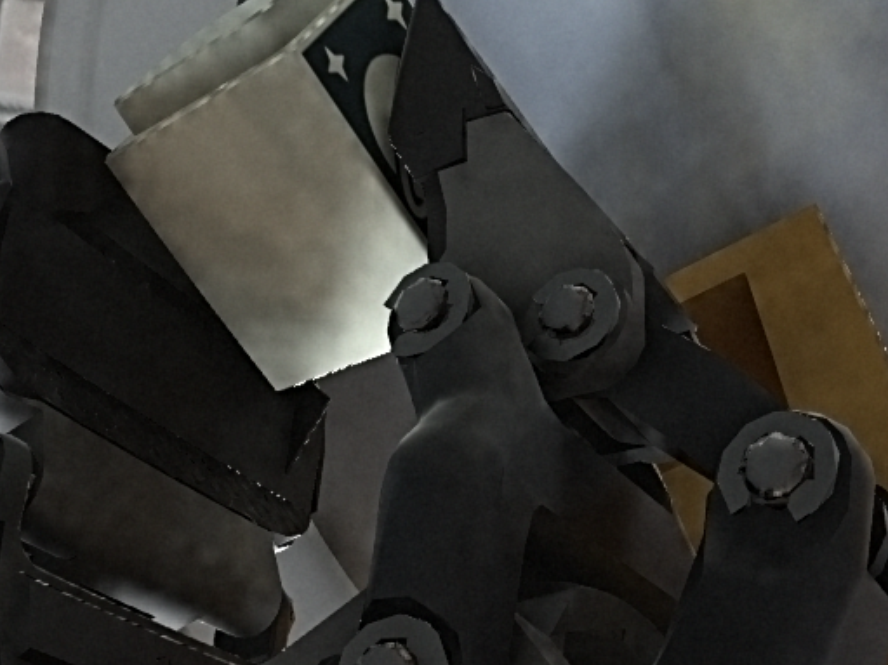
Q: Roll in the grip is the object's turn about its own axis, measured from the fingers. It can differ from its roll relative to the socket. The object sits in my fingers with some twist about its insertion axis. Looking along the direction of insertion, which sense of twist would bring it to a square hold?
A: Counterclockwise

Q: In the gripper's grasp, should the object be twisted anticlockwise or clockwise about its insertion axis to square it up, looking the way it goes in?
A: Anticlockwise

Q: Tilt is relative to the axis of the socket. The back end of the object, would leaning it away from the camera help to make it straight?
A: No

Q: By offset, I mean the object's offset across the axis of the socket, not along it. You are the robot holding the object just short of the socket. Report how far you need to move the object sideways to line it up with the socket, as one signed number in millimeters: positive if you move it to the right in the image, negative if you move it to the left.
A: +20 mm

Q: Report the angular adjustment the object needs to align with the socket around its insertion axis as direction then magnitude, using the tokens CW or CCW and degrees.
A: CCW 12

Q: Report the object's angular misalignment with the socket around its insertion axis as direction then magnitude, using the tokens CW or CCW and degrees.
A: CW 12
